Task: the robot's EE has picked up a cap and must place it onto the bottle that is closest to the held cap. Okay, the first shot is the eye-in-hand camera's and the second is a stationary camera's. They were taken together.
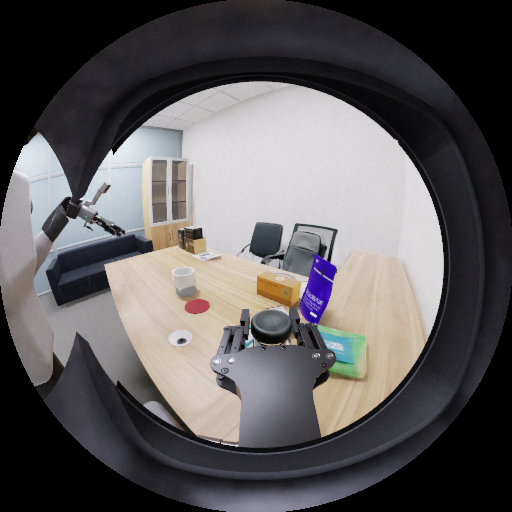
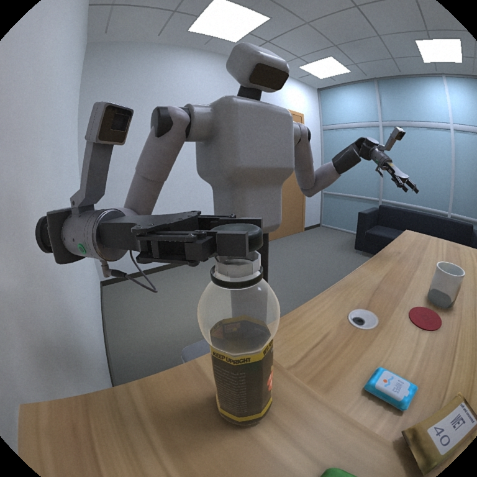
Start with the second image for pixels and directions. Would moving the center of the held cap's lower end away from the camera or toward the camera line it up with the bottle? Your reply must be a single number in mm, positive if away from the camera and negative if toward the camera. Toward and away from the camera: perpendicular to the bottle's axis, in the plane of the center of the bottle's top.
-1
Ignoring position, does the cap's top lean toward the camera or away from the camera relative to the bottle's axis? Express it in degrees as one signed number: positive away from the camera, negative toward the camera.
+1
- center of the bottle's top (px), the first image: [271, 334]
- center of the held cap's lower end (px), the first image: [271, 329]
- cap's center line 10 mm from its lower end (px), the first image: [271, 322]
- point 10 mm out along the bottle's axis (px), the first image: [271, 327]
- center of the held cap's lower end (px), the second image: [235, 245]
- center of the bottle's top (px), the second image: [237, 255]
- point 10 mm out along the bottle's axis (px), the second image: [237, 243]
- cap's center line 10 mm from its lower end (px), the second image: [234, 232]
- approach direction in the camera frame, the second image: [0.04, 0.95, 0.30]
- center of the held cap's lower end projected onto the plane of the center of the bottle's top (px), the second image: [236, 255]
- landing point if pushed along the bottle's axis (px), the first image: [270, 335]
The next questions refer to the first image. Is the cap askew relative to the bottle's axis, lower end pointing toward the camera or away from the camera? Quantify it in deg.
away, 2 degrees
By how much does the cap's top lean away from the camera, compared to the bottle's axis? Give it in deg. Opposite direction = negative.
-2
